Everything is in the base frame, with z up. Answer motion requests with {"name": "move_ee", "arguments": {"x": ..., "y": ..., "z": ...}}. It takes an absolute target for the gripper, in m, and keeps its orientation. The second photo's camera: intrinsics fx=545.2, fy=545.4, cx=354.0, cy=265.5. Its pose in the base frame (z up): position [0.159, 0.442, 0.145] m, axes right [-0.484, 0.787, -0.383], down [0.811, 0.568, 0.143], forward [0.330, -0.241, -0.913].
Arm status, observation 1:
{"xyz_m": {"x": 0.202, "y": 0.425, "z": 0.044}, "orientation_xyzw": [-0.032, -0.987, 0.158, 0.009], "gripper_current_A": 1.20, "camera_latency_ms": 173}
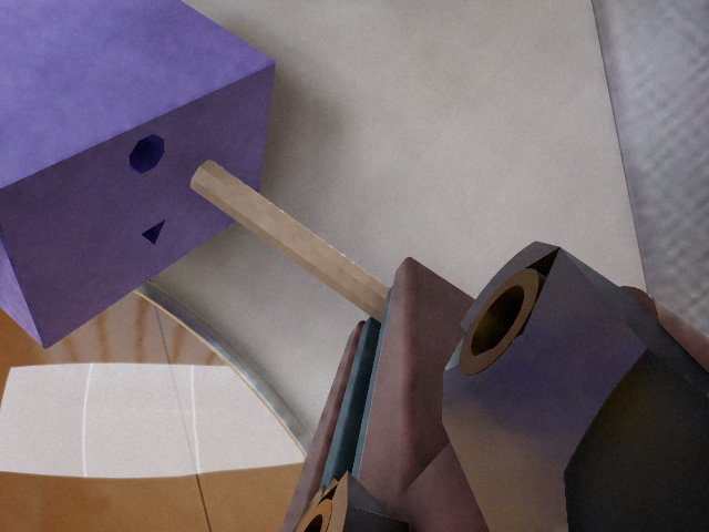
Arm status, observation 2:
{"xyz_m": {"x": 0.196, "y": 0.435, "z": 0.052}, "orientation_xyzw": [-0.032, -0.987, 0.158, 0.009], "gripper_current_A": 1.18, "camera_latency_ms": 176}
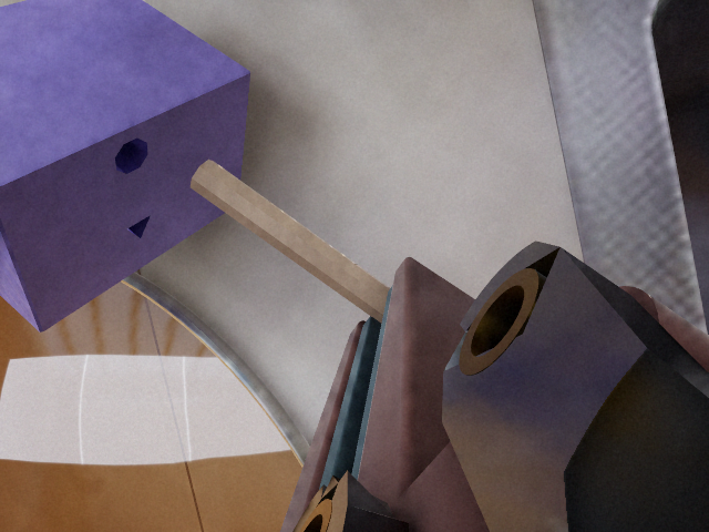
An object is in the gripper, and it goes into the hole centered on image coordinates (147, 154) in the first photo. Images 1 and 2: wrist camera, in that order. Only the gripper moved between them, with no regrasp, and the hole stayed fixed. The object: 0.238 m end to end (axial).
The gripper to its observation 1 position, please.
{"name": "move_ee", "arguments": {"x": 0.202, "y": 0.425, "z": 0.044}}

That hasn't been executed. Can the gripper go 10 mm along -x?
{"name": "move_ee", "arguments": {"x": 0.186, "y": 0.435, "z": 0.052}}
